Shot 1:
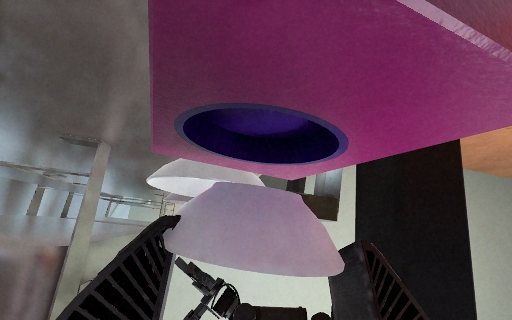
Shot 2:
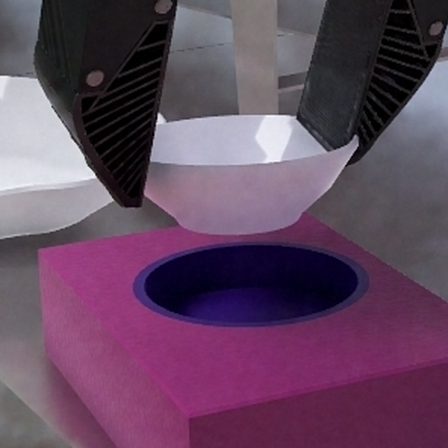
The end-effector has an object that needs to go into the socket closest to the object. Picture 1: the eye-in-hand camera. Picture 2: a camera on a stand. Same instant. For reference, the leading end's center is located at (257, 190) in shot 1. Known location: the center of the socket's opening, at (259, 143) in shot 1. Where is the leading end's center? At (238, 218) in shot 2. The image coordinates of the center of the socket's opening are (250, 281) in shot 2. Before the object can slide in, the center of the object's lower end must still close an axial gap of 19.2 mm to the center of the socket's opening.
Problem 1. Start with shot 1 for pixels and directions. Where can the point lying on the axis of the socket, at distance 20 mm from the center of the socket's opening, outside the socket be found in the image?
(254, 190)

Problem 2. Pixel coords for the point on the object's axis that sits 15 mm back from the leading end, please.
(251, 227)

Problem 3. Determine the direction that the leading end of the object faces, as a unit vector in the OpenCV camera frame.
[0.15, -0.97, 0.21]

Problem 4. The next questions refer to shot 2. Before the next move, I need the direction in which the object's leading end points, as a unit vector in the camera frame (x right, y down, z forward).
[0.04, 0.98, 0.21]

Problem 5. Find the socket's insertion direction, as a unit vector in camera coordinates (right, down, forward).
[0.03, 0.96, 0.27]

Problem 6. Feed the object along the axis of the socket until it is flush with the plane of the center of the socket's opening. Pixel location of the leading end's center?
(240, 279)

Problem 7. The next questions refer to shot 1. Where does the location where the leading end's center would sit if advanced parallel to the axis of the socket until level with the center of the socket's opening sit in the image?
(262, 146)

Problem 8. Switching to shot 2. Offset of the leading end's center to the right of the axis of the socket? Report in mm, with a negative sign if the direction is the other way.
-3

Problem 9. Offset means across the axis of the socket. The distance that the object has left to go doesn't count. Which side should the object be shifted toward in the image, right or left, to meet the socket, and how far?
Right, 3 mm

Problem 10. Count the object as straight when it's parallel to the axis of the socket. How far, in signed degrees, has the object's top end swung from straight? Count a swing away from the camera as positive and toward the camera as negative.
+3.4°

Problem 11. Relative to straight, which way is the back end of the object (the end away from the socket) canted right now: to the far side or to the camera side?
Far side

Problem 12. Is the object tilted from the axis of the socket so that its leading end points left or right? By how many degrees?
0.6 degrees right

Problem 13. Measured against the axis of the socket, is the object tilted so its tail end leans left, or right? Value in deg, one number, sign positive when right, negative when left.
-0.6

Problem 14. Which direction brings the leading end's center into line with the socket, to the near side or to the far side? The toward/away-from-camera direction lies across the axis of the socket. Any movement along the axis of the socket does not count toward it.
Near side

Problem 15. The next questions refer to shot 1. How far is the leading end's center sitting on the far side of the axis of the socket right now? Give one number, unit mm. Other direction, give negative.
+3

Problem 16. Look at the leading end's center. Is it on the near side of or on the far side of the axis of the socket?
Far side
